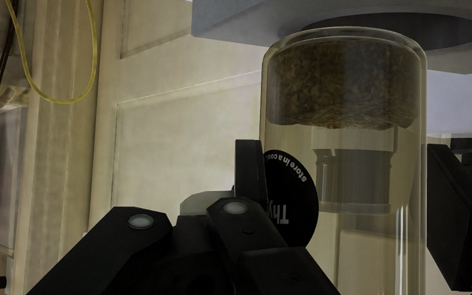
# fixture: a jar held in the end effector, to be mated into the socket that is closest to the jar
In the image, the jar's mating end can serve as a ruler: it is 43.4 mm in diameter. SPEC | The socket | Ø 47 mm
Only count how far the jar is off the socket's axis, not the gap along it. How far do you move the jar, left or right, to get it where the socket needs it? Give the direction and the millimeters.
11.7 mm right
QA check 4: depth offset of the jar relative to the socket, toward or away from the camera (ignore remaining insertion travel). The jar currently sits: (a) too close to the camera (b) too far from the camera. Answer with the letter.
b
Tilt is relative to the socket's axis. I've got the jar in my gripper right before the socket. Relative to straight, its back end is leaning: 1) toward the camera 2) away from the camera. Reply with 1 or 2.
1
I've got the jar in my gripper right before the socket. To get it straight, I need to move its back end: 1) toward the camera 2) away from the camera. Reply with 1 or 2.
2
